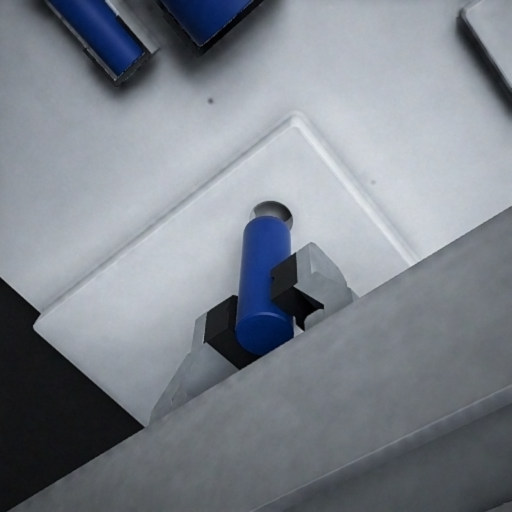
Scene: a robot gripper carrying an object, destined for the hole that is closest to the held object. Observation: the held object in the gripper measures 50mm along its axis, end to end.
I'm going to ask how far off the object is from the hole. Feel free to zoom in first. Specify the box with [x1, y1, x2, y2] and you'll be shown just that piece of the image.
[150, 160, 440, 450]
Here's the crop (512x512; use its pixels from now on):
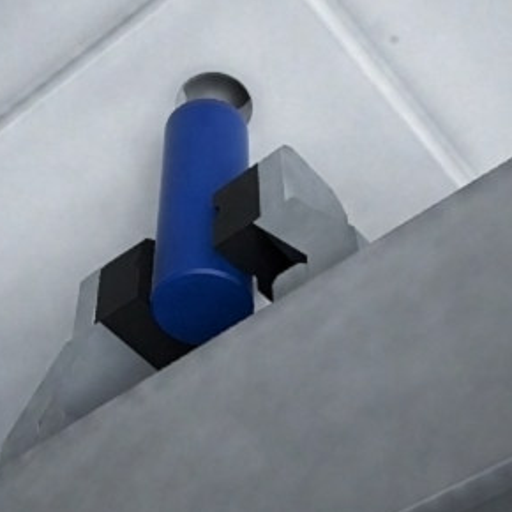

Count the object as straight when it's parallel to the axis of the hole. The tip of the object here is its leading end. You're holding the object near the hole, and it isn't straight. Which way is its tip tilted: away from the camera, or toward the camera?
toward

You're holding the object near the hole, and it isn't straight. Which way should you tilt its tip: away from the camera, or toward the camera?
away

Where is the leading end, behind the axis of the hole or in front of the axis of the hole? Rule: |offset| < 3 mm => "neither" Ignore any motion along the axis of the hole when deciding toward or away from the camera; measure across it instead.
in front

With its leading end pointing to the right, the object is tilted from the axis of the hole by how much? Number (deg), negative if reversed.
-5

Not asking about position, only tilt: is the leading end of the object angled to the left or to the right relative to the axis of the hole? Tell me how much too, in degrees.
left, 5°
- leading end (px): [206, 132]
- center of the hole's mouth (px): [213, 108]
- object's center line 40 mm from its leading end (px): [203, 268]
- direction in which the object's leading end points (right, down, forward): [0.03, -0.59, 0.81]
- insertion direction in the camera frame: [0.10, -0.48, 0.87]
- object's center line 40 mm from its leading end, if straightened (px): [186, 244]
